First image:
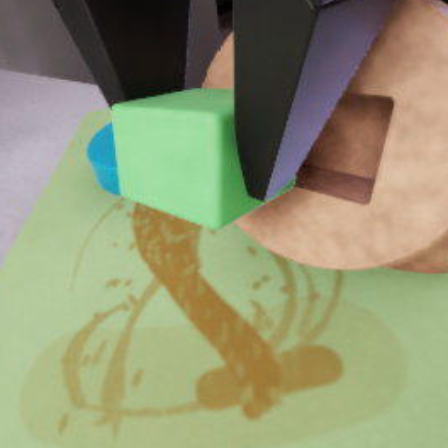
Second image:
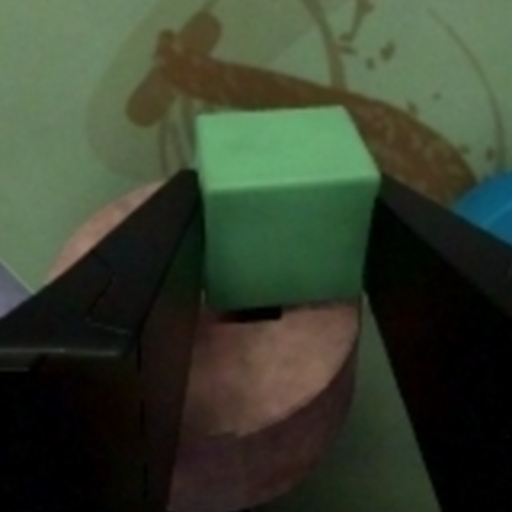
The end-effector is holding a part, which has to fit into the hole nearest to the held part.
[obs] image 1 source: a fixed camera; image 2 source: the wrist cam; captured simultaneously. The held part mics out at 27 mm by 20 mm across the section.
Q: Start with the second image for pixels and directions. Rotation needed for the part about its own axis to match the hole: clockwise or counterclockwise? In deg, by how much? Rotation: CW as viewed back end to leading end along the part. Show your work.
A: Across its leading end, its midline runs from (200, 268) to (346, 256)
Matched to the hole, that would run from (200, 264) to (348, 260)
So it's rolled about 4° counterclockwise
Final answer: Clockwise, 4°
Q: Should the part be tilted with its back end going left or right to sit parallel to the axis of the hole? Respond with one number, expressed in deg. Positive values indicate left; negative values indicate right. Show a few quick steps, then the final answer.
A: Leading end at (274, 262)
20 mm back along its center line: (280, 175)
If it were straight, that would be at (273, 177)
The difference has a component of 6.9 px right
At about 6.03 px/mm, that's 6.9 / 6.03 = 1.1 mm
Its back end leans asin(1.1 / 20) = 3° that way, so its leading end points left
Final answer: 3
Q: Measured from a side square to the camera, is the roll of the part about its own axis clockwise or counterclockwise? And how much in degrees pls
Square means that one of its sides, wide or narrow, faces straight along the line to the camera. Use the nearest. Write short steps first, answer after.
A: Across its leading end, its midline runs from (200, 268) to (346, 256)
Square to the camera, that would run from (201, 255) to (350, 269)
So it's rolled about 13° counterclockwise
Final answer: Counterclockwise, 13°
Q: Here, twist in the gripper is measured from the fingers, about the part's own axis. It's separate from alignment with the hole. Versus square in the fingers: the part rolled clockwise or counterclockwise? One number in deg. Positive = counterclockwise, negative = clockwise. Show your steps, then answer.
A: Across its leading end, its midline runs from (200, 268) to (346, 256)
Square in the fingers, that would run from (200, 262) to (348, 262)
So it's rolled about 6° counterclockwise
Final answer: 6
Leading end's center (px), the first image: (243, 134)
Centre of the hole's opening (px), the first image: (306, 141)
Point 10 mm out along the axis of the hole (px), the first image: (283, 152)
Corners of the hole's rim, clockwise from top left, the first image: (251, 83), (396, 97), (369, 206), (242, 172)
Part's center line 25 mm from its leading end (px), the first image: (165, 160)
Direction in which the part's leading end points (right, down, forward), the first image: [0.74, -0.29, 0.60]
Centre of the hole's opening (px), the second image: (201, 276)
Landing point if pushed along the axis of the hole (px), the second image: (274, 269)
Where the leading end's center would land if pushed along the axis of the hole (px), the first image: (247, 132)
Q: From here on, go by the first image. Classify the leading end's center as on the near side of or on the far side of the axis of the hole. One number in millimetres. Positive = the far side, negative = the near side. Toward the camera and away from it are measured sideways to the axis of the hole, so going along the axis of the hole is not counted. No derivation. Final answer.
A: 11.9
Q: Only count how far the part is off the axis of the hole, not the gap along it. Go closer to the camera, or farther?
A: Closer.
